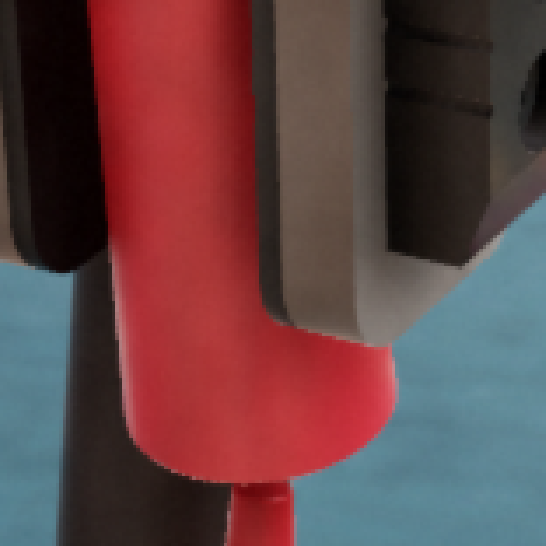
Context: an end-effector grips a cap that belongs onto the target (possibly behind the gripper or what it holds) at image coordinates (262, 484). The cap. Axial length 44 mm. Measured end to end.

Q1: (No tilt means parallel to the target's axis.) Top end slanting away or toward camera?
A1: toward
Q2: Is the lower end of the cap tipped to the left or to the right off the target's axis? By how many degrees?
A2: right, 6°
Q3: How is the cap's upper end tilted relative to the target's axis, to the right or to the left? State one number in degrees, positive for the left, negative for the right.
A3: 6
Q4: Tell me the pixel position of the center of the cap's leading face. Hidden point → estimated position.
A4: (261, 405)
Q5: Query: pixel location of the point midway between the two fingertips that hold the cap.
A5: (231, 140)
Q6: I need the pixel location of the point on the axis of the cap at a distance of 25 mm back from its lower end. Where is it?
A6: (222, 73)
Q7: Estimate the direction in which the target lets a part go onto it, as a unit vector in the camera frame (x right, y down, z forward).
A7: [-0.01, 0.95, 0.32]
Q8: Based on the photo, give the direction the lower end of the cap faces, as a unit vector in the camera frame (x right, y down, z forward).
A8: [0.09, 0.87, 0.48]
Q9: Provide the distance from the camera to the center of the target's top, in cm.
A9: 30.1 cm
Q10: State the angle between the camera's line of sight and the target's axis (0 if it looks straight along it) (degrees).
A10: 65°
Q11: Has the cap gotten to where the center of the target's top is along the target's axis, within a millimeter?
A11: no
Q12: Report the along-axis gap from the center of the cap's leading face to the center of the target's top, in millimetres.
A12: 5.7 mm
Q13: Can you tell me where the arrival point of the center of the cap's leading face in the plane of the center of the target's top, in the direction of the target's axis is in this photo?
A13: (261, 485)
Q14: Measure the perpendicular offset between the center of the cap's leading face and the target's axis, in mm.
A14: 0.1 mm
